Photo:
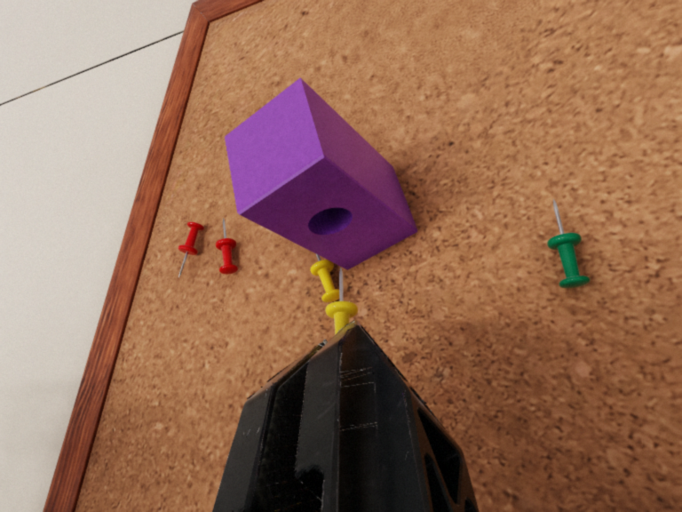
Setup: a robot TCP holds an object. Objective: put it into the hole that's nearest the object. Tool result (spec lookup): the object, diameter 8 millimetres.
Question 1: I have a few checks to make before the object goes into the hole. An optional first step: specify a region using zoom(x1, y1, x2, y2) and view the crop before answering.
zoom(240, 140, 430, 330)
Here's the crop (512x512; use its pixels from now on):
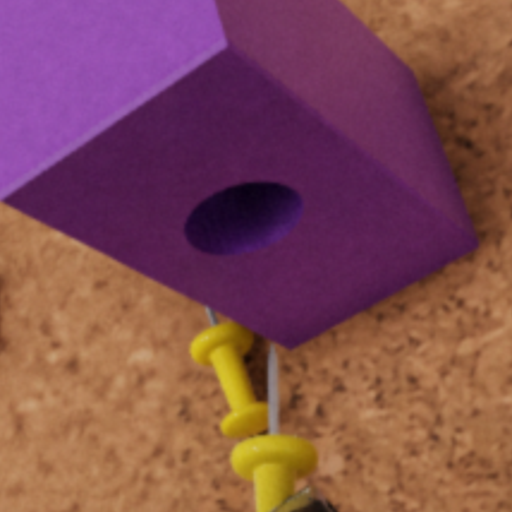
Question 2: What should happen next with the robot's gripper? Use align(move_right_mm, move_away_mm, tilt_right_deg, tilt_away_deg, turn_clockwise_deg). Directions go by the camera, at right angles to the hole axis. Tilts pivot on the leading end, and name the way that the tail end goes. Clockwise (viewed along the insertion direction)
align(0.6, -0.1, 13, 2, 0)
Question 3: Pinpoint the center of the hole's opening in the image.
[244, 219]
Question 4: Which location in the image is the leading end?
[272, 342]
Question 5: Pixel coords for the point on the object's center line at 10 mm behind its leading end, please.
[274, 438]
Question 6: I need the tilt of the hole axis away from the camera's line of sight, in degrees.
57
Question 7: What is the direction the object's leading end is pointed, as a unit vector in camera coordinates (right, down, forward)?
[-0.02, -0.86, 0.51]
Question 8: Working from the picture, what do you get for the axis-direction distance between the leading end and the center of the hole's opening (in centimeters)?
1.42
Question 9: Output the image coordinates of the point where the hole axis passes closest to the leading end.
[278, 340]
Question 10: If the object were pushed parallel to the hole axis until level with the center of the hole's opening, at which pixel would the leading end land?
[238, 222]
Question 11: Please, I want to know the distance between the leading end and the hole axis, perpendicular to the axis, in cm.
0.06
